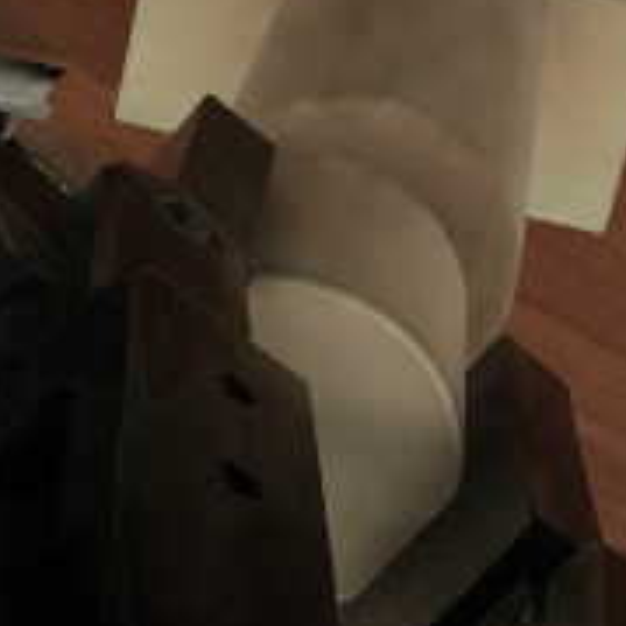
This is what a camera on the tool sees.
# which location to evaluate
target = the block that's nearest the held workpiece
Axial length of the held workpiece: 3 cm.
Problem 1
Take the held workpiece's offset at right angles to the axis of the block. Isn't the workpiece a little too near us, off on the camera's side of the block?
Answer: No

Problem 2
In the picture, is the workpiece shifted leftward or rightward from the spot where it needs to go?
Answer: It's shifted leftward.

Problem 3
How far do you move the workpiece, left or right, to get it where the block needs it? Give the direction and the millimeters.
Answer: 3 mm right
